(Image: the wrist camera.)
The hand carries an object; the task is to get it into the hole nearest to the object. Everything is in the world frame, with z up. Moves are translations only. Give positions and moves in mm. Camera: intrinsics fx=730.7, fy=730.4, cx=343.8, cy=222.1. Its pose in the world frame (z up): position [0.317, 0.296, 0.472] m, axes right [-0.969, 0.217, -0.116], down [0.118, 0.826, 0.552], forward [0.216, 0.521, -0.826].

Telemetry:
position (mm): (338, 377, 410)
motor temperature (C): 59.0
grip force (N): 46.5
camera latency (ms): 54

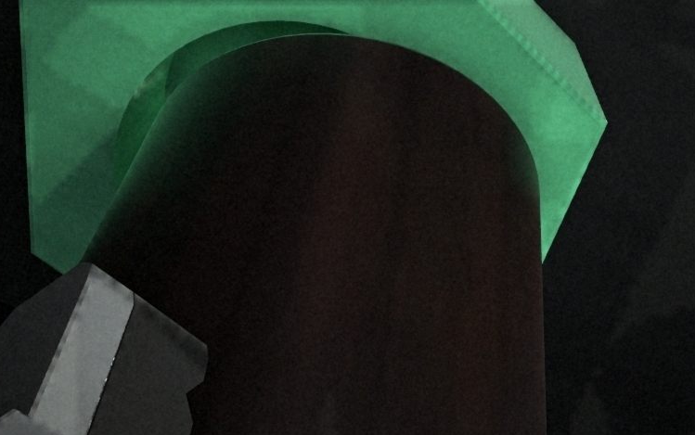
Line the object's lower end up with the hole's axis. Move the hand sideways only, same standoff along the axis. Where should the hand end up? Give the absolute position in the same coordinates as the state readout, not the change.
(354, 383, 410)
